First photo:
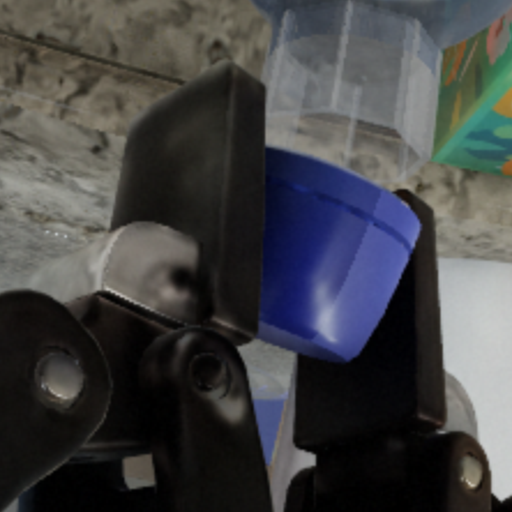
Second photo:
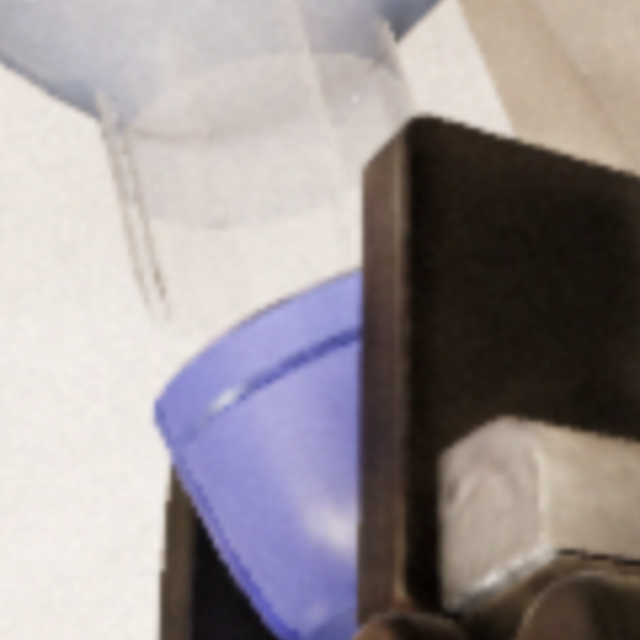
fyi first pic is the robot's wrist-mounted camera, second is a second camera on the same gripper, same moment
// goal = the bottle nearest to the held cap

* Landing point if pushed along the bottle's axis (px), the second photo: [322, 272]
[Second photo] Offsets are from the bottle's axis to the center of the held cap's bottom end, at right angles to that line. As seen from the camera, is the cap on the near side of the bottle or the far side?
far
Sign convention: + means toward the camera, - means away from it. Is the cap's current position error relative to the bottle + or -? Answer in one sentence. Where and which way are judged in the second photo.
The error is -.
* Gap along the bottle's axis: 6 mm
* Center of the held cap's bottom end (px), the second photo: [341, 335]
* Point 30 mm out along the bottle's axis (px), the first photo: [300, 355]
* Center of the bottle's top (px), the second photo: [296, 266]
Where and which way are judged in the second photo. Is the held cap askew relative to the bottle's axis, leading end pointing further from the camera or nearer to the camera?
Nearer
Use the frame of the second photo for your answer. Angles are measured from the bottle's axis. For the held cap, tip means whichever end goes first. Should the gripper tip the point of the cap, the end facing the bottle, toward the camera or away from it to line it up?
Away from it
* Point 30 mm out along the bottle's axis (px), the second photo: [398, 621]
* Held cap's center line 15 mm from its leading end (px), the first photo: [275, 286]
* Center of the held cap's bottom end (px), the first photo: [314, 187]
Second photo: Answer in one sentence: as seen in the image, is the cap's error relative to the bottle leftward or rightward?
Its error is rightward.
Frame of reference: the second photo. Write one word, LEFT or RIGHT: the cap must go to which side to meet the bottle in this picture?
LEFT
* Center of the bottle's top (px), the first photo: [338, 149]
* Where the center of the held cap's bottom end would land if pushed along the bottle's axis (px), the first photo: [321, 150]
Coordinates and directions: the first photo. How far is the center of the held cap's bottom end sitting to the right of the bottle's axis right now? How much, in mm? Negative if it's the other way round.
-2
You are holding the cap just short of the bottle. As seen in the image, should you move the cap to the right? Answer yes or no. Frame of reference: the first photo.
Yes
